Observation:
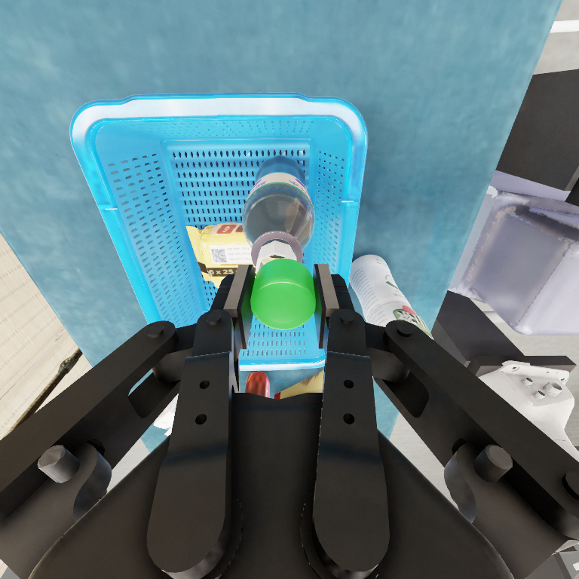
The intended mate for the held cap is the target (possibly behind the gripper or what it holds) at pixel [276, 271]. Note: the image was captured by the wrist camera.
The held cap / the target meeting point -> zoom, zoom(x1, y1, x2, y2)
zoom(240, 200, 370, 330)
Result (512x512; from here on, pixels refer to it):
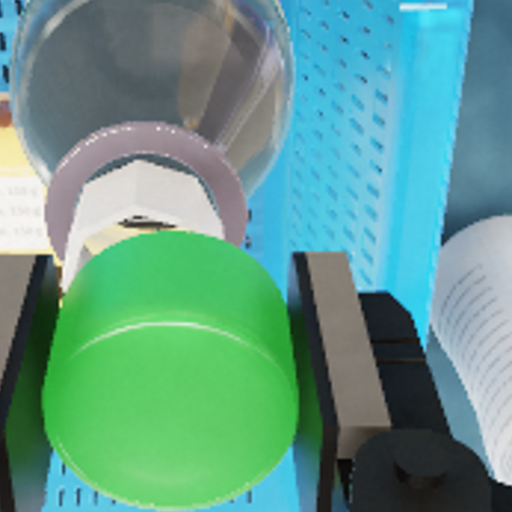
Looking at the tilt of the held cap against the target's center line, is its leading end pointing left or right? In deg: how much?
right, 1.2 degrees
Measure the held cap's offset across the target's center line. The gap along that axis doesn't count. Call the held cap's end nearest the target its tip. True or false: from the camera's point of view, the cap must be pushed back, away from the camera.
True
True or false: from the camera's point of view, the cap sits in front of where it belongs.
True
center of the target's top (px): (143, 280)
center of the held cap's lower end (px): (173, 332)
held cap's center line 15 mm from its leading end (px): (171, 401)
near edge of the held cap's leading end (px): (177, 230)
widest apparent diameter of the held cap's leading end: 231 px
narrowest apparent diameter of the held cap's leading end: 192 px
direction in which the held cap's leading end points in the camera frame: [0.01, -0.57, 0.82]
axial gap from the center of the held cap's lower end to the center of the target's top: 22.1 mm
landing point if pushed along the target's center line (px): (174, 251)
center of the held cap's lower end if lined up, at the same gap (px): (138, 363)
